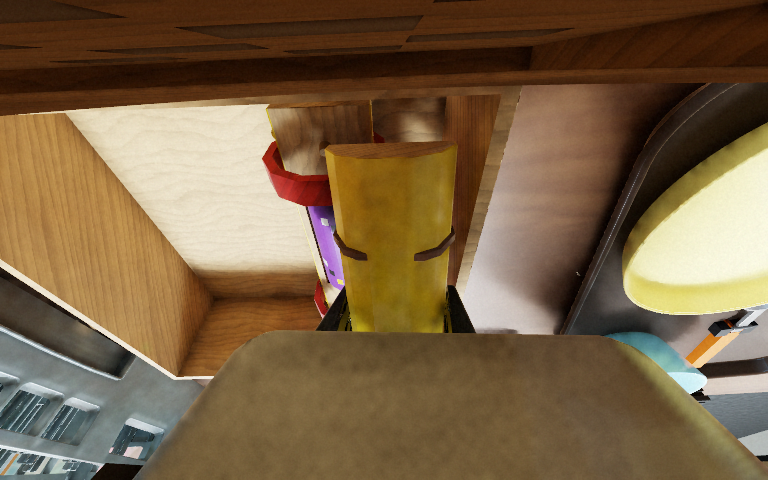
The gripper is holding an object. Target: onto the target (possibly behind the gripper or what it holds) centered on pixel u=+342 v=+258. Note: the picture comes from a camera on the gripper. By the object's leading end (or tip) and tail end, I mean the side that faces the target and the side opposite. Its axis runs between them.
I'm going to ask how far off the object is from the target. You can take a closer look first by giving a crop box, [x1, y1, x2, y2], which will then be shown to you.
[240, 110, 610, 480]
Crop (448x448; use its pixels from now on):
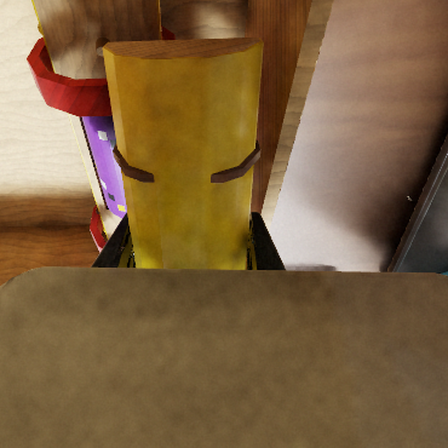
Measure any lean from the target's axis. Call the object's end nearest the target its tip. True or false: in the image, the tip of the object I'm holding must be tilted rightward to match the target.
False
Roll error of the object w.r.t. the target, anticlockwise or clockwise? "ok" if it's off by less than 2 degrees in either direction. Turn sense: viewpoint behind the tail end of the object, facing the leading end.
ok
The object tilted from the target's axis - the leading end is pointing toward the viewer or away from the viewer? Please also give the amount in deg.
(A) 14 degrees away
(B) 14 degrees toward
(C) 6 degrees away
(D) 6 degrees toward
A
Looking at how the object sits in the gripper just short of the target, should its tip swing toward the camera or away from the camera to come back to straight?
Its tip should swing 14° toward the camera.
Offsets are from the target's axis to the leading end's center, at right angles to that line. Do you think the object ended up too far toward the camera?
Yes
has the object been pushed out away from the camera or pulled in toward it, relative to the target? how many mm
pulled in toward the camera, 2.1 mm
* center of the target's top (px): (123, 180)
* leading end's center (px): (189, 241)
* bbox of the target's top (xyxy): [101, 125, 142, 220]
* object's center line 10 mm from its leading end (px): (188, 261)
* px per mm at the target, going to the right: 2.2
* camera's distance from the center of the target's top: 15.6 cm
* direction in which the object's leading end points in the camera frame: [0.08, -0.51, 0.86]
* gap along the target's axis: 3.23 cm
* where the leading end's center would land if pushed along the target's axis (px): (186, 179)
